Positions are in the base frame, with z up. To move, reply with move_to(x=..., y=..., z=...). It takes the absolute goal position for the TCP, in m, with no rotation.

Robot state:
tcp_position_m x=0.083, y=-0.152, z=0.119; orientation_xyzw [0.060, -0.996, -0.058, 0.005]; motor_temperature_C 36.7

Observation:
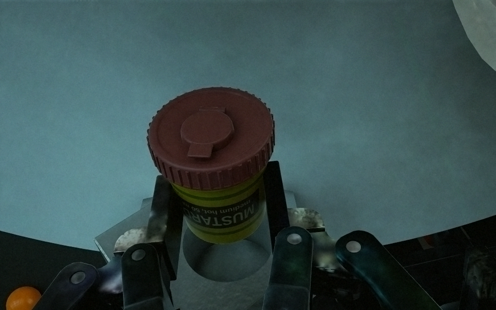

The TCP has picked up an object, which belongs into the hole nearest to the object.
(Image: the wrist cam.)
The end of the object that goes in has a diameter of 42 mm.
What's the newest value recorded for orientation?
[0.060, -0.996, -0.058, 0.005]
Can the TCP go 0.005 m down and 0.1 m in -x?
move_to(x=-0.017, y=-0.152, z=0.114)
